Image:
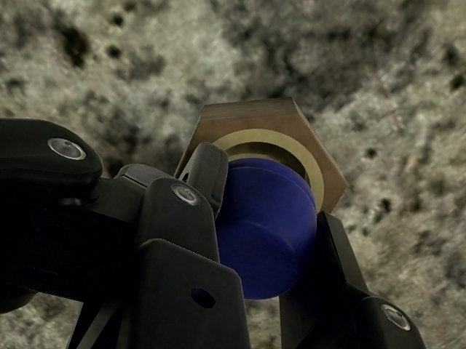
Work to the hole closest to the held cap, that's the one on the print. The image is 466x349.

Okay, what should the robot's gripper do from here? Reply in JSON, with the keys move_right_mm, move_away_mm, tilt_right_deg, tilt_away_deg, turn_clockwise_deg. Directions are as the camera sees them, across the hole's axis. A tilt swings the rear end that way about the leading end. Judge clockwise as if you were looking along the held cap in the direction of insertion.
{"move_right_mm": -1.0, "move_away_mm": 3.9, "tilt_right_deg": 12, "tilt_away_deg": -13, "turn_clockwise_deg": 0}

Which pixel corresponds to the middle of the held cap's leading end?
[259, 201]

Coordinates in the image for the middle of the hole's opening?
[255, 194]

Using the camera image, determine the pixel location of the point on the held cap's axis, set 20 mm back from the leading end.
[244, 256]

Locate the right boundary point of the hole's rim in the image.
[311, 190]

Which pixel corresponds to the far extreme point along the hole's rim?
[258, 242]

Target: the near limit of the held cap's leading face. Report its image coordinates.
[253, 154]

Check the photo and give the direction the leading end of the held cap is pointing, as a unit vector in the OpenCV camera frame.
[0.22, -0.59, 0.78]

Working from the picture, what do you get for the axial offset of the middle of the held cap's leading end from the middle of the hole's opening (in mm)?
12.7 mm

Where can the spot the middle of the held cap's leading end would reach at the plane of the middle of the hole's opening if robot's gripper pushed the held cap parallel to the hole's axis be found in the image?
[258, 182]

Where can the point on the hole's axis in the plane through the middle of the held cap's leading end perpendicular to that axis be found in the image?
[256, 214]

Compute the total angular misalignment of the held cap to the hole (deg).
18 degrees

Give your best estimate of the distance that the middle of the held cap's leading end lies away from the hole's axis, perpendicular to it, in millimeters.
4.0 mm
